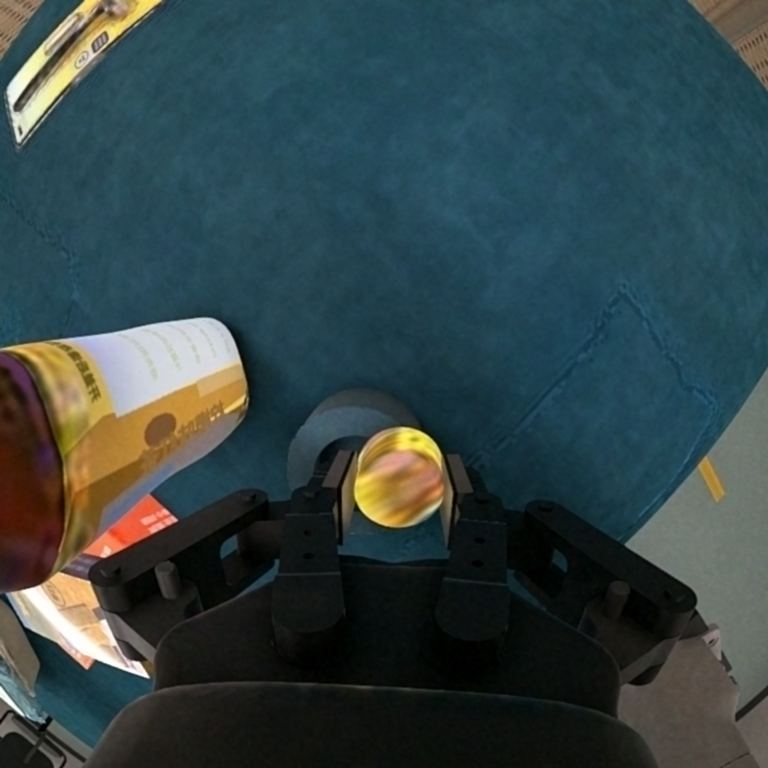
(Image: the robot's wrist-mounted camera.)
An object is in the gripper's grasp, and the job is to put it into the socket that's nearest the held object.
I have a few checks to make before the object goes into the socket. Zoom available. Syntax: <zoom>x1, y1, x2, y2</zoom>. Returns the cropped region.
<zoom>260, 330, 550, 620</zoom>
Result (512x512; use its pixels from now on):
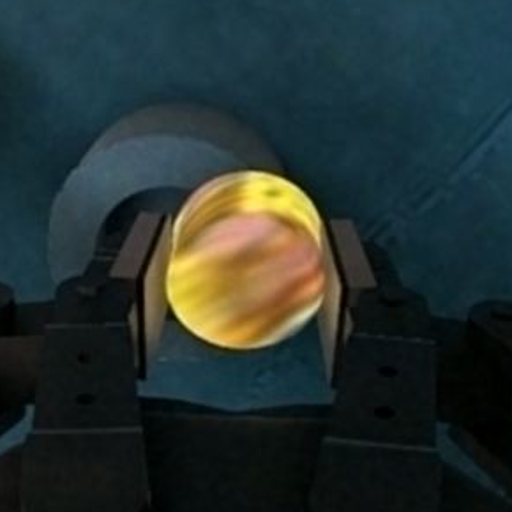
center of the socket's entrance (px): [168, 256]

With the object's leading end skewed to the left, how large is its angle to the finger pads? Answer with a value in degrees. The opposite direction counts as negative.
-1
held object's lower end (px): [246, 237]

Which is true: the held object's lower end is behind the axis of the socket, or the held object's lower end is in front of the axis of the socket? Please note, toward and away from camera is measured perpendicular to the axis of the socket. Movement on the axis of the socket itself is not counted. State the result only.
in front

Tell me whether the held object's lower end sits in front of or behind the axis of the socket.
in front
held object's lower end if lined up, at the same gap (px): [161, 279]
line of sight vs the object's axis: 28°
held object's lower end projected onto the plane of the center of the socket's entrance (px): [247, 217]
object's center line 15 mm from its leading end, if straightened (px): [245, 265]

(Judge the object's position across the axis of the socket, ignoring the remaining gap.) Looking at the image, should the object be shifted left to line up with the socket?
Yes

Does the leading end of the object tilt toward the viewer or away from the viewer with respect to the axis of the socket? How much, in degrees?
5° toward

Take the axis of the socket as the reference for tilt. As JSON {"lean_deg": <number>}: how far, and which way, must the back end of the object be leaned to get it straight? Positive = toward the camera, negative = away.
{"lean_deg": 5}
